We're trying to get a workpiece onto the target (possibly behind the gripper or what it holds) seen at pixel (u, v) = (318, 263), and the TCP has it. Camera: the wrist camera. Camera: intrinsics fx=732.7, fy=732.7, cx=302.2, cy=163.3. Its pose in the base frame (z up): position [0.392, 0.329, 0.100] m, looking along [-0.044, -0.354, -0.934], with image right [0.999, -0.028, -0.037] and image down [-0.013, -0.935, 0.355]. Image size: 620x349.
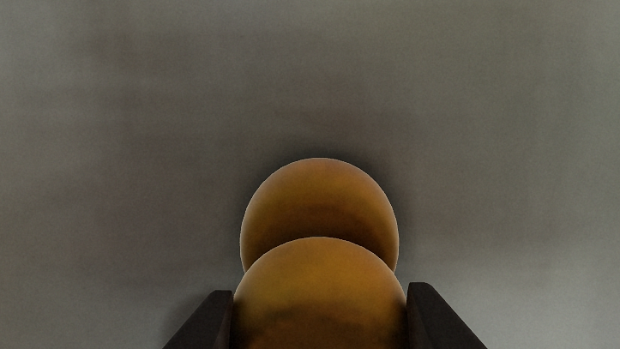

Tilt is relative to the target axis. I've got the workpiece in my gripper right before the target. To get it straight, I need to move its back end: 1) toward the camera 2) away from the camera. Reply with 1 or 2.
1
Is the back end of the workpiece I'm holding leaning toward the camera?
No.
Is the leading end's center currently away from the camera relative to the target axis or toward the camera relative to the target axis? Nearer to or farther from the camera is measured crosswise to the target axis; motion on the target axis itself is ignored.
Away
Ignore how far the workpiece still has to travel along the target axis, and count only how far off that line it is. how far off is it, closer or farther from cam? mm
farther, 3 mm
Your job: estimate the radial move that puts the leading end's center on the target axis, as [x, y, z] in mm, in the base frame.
[-0.2, 3.3, 0.0]
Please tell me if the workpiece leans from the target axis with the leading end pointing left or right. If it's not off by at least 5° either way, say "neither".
neither
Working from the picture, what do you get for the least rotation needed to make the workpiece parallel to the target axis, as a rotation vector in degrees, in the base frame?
[-8, -1, 0]
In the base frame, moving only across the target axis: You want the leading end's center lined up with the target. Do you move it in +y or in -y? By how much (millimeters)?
3 mm +y
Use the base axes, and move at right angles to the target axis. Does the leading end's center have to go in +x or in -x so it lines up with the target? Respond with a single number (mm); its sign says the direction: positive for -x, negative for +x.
0
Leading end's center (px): [319, 296]
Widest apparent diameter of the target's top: 147 px
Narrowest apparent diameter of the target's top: 129 px
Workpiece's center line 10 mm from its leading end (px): [319, 337]
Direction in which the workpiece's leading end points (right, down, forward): [0.02, -0.48, 0.88]
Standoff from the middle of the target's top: 5 mm
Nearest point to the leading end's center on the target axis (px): [318, 278]
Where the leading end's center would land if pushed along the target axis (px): [320, 280]
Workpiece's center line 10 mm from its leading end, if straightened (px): [318, 330]
